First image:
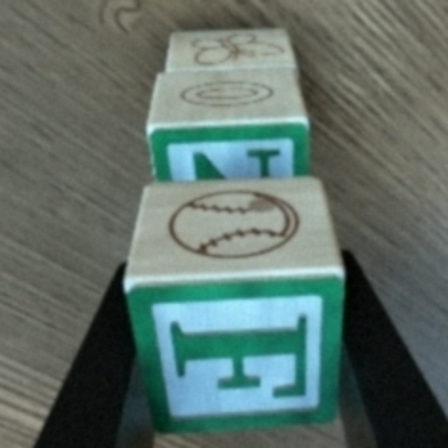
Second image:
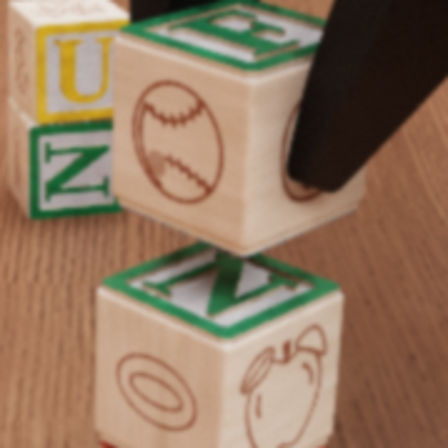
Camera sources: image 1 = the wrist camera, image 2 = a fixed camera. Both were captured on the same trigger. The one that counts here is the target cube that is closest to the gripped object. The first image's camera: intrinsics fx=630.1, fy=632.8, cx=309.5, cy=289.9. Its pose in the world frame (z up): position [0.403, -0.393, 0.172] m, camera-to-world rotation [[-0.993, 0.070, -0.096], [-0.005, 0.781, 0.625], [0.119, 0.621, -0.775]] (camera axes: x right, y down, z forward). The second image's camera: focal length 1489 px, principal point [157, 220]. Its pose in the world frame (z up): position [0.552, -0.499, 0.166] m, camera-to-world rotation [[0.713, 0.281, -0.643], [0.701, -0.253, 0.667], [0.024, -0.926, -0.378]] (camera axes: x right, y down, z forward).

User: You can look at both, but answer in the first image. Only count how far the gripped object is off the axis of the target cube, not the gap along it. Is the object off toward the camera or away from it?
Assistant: away

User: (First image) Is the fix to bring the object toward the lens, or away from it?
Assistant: Toward the lens, 3.7 mm.

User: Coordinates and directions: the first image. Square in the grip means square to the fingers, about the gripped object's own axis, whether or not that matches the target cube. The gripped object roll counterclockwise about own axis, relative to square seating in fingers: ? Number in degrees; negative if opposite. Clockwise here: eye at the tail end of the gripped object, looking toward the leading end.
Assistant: -1

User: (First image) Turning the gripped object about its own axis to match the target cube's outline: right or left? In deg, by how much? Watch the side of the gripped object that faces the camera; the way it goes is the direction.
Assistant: 1 deg left
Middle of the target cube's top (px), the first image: [234, 196]
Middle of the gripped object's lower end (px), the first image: [238, 250]
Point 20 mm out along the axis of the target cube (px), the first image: [237, 256]
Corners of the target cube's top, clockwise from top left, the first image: [147, 130], [308, 123], [307, 253], [168, 262]
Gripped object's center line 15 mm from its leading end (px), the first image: [240, 300]
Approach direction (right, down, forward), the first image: [-0.12, -0.62, 0.78]
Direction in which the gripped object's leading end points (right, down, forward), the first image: [-0.10, -0.60, 0.79]
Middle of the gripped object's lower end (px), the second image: [237, 205]
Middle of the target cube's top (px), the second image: [220, 283]
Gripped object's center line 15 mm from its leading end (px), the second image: [241, 119]
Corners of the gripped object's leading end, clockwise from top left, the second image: [112, 203], [232, 159], [363, 207], [244, 259]
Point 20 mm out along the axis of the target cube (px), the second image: [225, 169]
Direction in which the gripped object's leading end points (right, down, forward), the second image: [-0.02, 0.91, 0.40]
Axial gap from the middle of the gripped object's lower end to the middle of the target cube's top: 12.7 mm
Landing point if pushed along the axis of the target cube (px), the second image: [234, 276]
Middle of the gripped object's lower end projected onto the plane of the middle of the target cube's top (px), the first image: [236, 213]
